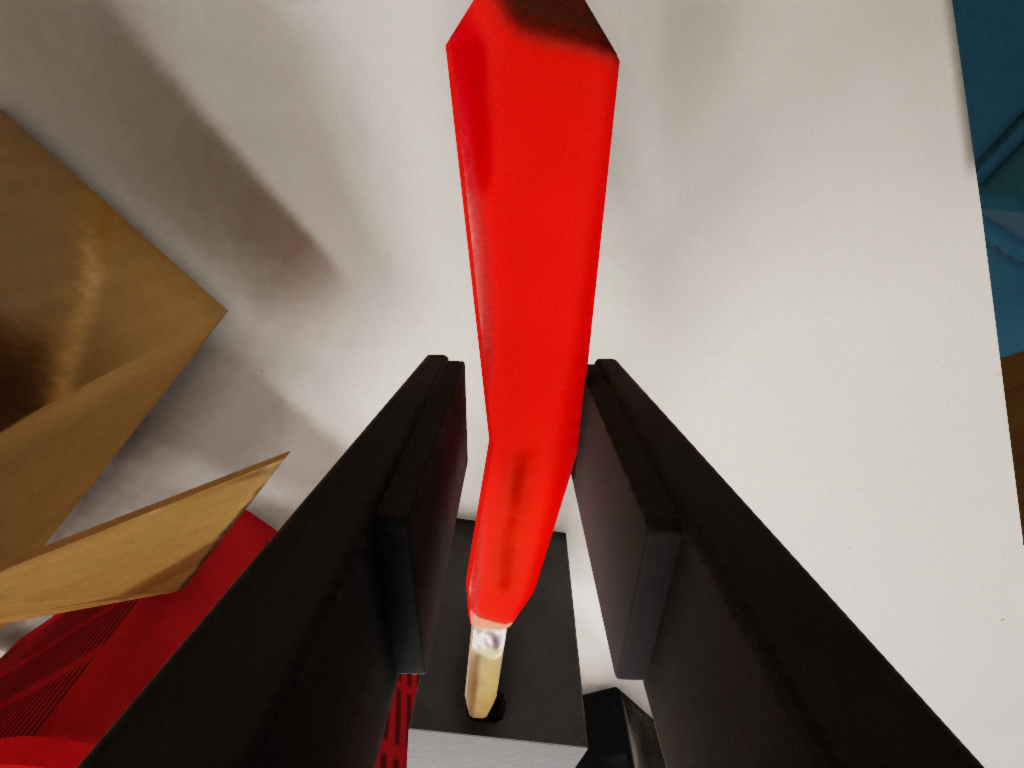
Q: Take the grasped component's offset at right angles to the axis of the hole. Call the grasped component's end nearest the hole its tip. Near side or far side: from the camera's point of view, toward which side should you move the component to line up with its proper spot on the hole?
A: Far side

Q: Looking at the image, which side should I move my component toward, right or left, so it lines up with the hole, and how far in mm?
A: Right, 2 mm

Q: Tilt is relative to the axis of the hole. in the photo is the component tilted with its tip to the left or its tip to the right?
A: right

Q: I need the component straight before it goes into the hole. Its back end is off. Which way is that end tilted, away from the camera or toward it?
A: Away from the camera.

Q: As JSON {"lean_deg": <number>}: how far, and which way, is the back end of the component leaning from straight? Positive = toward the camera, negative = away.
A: {"lean_deg": -6}

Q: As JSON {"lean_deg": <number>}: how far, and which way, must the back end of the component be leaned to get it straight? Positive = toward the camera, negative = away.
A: {"lean_deg": 6}
